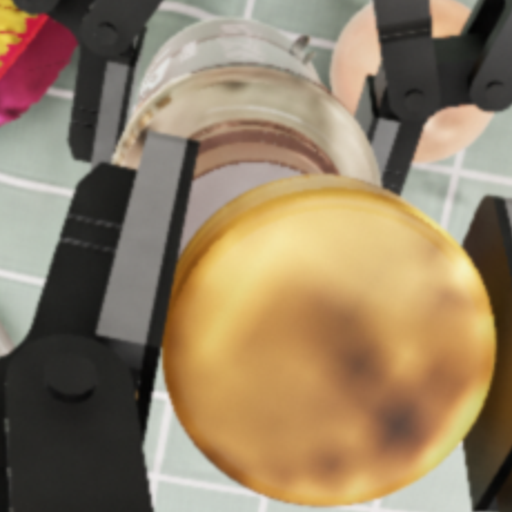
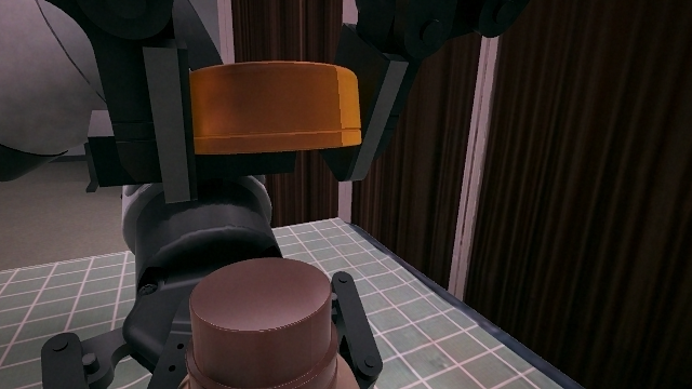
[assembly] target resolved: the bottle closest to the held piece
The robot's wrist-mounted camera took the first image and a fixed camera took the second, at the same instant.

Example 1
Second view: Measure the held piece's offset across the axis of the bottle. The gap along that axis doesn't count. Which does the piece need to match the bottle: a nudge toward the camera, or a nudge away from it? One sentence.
It needs a nudge toward the camera.
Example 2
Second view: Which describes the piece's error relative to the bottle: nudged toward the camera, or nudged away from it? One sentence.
It's nudged away from the camera.
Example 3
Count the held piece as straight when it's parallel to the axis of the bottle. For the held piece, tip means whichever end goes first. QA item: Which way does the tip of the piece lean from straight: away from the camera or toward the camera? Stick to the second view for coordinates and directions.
The tip leans 7° toward the camera.
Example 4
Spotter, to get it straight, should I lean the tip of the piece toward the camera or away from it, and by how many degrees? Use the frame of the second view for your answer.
Away from the camera, 7°
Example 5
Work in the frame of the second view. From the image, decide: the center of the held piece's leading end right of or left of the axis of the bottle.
right
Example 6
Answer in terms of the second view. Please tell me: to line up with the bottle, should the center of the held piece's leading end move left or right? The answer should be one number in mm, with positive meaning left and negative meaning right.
5
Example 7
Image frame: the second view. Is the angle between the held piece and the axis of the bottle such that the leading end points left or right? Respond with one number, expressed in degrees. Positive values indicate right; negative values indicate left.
3
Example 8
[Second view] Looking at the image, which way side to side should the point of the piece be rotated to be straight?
Left
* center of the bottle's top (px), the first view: (254,263)
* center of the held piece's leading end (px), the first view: (317,324)
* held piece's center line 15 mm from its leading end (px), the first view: (332,354)
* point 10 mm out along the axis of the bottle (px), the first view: (257,283)
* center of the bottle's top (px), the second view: (263,287)
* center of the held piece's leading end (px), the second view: (279,147)
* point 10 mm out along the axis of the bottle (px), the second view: (262,250)
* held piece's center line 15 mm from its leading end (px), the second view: (273,83)
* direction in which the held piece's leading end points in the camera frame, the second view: [0.05, 0.98, 0.18]
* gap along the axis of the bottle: 34 mm
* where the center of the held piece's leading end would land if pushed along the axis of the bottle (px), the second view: (282,275)
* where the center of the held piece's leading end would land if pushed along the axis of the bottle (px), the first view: (296,248)
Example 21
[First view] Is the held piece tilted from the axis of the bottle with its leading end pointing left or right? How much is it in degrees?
left, 2°
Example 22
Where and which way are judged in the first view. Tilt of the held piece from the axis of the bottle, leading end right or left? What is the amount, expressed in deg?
left, 2°
